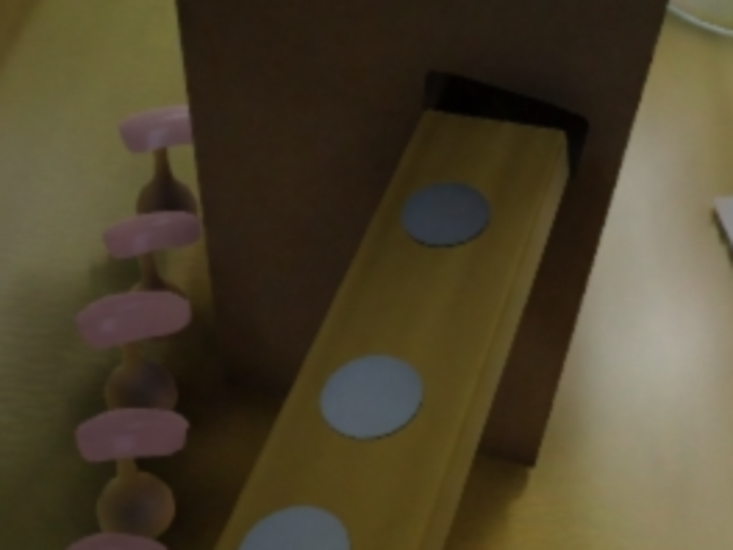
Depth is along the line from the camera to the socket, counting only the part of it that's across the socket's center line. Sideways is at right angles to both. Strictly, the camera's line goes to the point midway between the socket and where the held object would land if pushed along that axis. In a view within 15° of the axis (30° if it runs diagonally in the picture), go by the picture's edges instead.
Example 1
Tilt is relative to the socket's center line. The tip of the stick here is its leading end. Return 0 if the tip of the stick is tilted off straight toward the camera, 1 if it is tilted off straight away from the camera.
0

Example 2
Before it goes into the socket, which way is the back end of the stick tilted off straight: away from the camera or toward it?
The back end is tilted 4° away from the camera.

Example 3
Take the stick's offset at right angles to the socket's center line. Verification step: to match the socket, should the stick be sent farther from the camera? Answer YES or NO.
YES

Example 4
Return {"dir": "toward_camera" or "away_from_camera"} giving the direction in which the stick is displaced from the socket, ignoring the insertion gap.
{"dir": "toward_camera"}

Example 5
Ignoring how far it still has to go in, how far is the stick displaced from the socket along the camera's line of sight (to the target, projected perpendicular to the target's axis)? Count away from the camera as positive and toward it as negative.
-1.7 mm

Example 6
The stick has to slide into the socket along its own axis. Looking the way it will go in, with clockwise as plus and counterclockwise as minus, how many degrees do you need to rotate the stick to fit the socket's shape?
+12°
